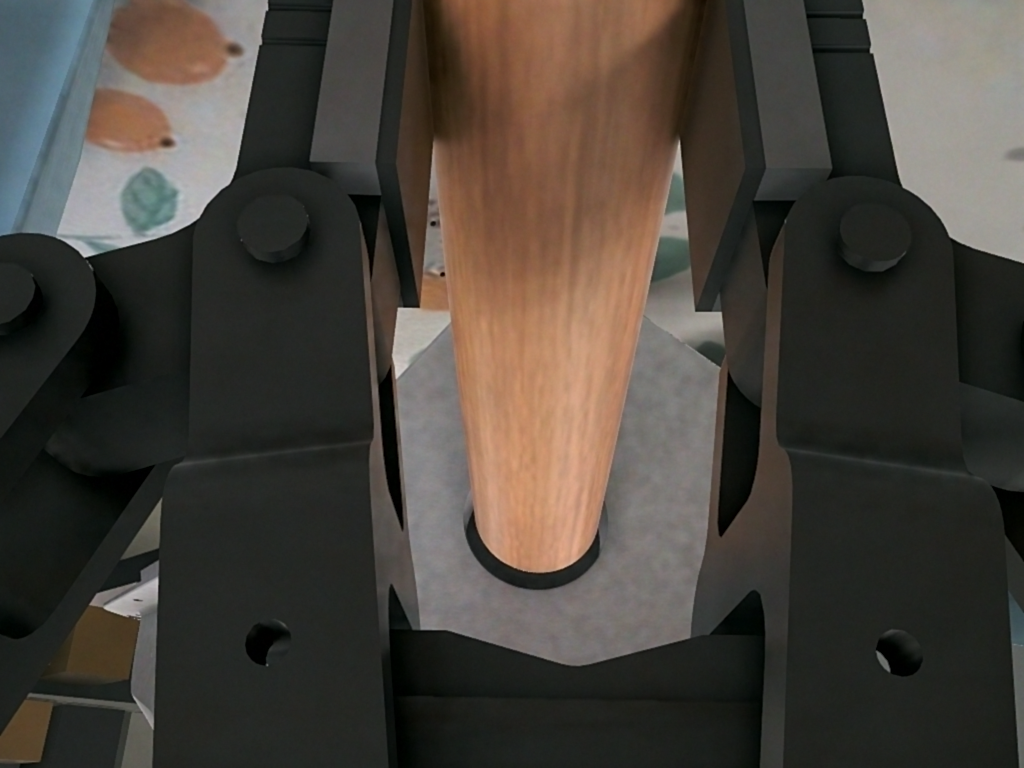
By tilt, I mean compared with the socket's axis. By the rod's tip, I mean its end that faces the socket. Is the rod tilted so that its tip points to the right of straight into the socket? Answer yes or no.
yes
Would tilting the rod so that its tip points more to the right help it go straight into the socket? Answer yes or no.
no
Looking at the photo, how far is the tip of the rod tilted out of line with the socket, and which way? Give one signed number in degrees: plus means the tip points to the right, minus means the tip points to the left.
2°
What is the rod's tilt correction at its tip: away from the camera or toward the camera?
The tip needs 7° away from the camera.
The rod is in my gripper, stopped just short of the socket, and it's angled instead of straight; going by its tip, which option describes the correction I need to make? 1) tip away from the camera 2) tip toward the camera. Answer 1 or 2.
1
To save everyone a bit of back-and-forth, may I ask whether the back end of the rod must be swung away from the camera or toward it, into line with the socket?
Toward
